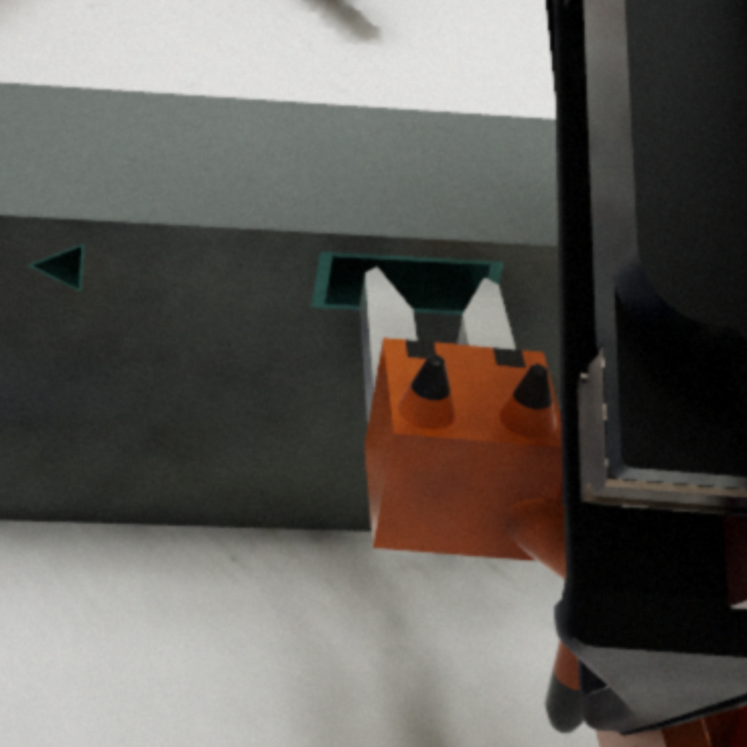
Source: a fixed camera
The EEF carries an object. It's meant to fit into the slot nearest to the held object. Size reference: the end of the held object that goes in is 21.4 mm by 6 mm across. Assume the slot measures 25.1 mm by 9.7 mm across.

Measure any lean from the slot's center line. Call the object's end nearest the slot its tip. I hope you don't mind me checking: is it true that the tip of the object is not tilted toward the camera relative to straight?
Yes
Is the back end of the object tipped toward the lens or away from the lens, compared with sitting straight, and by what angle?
Toward the lens, 8°
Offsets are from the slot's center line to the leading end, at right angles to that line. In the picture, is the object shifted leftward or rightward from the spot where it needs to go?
It's shifted rightward.
